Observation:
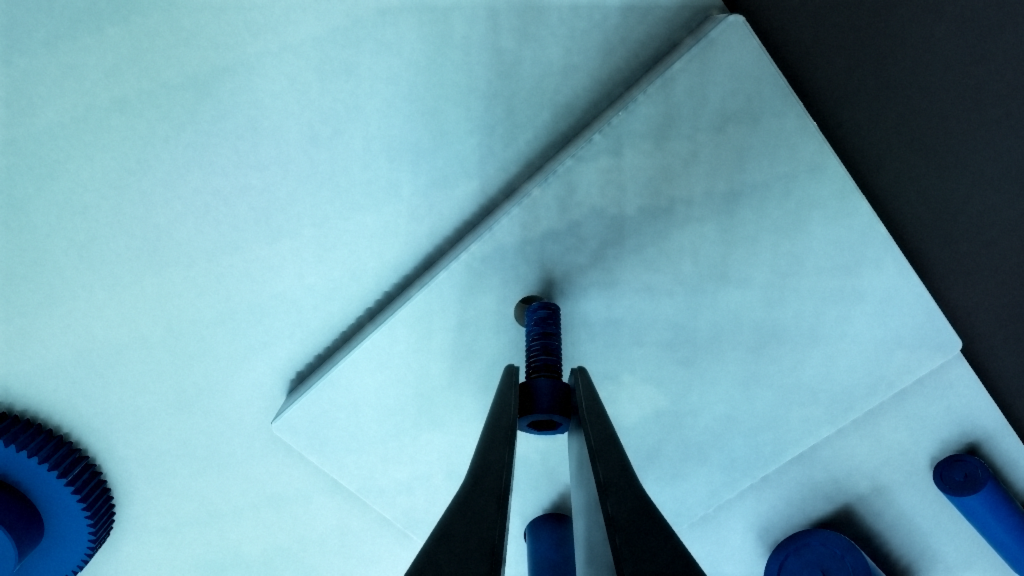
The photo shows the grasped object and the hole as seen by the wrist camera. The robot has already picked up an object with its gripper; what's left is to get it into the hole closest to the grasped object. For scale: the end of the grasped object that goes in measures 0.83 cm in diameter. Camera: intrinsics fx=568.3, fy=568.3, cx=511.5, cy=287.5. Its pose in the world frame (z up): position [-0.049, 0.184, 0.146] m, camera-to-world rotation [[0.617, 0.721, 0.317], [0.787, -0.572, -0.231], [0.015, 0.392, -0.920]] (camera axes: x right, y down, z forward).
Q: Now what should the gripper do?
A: Tilt the object's back end 6.5 degrees right and 32.7 degrees to the near side, pivoting on its leading end. Shift the object 3 mm left and 2 mm to the far side. Then slide it straight in.
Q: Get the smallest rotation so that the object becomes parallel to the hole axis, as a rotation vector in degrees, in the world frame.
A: [-22, -25, 0]
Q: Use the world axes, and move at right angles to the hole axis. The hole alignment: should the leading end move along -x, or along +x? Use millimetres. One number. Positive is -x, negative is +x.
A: -1
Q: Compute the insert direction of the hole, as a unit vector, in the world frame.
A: [0.00, 0.00, -1.00]
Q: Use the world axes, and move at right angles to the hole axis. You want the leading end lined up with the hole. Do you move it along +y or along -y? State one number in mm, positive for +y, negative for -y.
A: -3
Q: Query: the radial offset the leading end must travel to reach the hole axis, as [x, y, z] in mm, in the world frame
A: [0.8, -3.4, 0.0]
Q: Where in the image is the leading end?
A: (543, 309)
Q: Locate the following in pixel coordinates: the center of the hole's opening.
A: (532, 312)
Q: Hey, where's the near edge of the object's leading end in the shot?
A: (540, 300)
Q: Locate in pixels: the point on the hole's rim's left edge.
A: (514, 314)
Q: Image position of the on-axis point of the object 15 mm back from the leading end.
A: (543, 367)
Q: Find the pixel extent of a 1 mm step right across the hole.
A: 4.1
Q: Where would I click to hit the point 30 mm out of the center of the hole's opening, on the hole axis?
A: (540, 378)
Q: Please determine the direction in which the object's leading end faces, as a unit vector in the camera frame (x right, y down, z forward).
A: [0.03, -0.83, 0.55]
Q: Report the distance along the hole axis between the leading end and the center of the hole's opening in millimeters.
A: 4 mm
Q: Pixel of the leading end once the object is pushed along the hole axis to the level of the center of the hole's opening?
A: (541, 302)
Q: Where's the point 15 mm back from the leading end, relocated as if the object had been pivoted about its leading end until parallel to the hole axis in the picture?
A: (547, 339)
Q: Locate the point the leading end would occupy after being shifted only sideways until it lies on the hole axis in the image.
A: (533, 320)
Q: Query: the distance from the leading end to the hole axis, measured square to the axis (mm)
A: 4 mm
